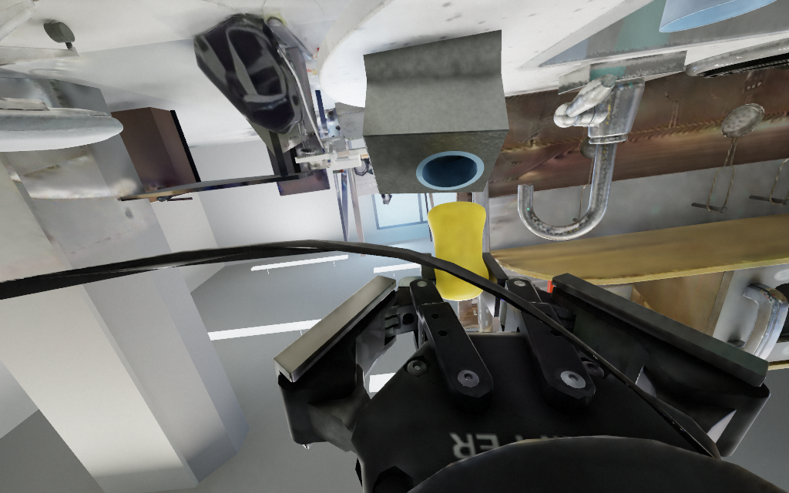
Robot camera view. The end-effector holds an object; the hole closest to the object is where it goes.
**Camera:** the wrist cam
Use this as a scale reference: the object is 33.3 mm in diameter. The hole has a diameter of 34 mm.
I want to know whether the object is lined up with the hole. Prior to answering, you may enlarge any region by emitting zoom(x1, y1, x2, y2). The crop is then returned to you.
zoom(330, 70, 560, 300)
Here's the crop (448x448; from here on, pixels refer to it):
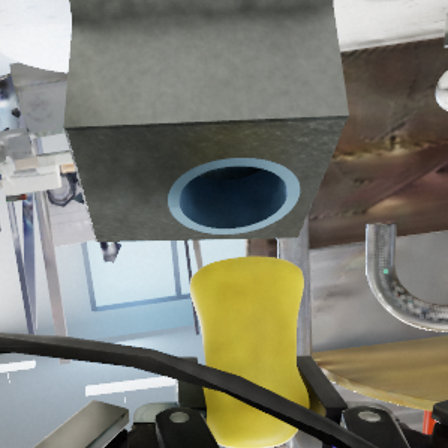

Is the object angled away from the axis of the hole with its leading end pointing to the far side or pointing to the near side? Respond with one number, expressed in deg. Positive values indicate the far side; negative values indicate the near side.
-7

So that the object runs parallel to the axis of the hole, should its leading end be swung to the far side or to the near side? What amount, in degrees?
far side, 7 degrees

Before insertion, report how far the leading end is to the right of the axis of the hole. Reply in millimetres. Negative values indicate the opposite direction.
2.7

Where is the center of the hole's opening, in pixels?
[231, 200]

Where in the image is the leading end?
[244, 274]

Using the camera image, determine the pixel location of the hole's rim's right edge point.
[287, 194]

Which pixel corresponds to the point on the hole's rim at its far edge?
[233, 228]

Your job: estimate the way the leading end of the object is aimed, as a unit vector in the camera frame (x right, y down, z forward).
[0.00, -0.98, 0.21]

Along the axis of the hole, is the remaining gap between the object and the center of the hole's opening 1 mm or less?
no

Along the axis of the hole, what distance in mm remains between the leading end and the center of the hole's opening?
26.6 mm

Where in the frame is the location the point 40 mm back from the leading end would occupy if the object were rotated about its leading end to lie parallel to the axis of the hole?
[251, 404]
